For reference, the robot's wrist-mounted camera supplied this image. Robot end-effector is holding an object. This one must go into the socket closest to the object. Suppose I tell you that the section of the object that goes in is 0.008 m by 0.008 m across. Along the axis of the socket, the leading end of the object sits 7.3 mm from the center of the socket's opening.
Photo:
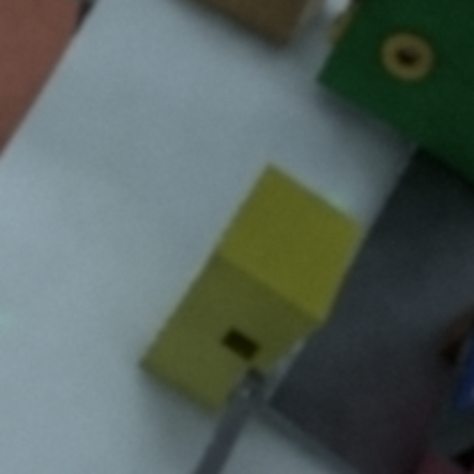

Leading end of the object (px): [255, 372]
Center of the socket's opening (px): [241, 345]
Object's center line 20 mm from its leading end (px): [232, 418]
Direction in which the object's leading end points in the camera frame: [0.45, -0.75, 0.48]
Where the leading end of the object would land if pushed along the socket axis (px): [263, 355]
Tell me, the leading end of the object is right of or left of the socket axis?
Right
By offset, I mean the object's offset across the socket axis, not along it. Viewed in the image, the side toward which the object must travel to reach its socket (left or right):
Left
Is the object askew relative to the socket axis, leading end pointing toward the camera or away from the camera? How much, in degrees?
Away, 2 degrees
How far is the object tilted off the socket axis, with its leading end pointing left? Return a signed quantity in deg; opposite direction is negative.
0
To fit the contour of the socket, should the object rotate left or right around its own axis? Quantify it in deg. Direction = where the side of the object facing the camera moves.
Unclear from this view: probably between 6 degrees left and 38 degrees right. I'd look again from closer, or from another side.
